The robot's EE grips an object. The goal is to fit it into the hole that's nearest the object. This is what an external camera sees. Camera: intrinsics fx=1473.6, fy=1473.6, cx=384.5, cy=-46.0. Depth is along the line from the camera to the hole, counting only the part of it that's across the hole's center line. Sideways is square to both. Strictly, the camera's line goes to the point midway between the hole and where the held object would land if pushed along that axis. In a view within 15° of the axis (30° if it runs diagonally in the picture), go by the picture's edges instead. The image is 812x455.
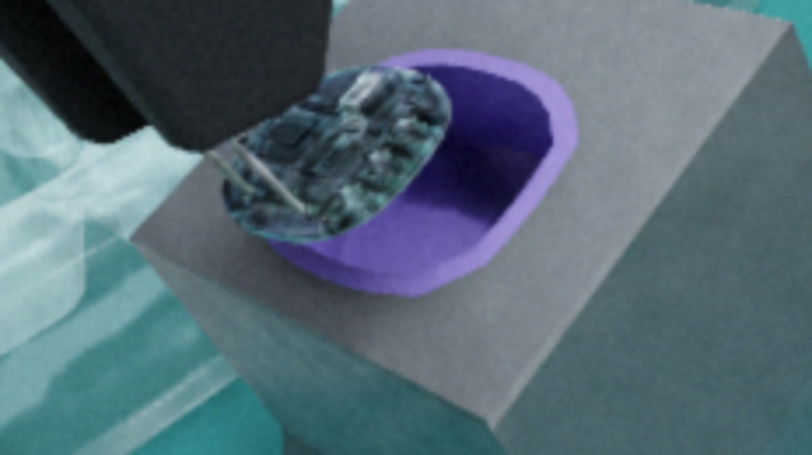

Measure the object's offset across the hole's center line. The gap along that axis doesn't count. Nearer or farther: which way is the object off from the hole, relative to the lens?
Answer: Nearer

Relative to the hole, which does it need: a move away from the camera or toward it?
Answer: away

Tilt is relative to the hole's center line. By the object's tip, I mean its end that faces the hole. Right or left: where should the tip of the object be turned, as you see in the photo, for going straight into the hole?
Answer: left

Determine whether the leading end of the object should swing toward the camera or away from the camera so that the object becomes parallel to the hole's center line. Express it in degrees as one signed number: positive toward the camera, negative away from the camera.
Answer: -6

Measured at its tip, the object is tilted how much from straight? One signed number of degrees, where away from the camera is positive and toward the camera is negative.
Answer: -6°
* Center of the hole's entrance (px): (412, 161)
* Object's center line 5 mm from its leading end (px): (308, 114)
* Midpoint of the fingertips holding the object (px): (204, 118)
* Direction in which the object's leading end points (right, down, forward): [0.50, 0.75, 0.43]
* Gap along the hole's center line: 8 mm
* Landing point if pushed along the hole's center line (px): (374, 209)
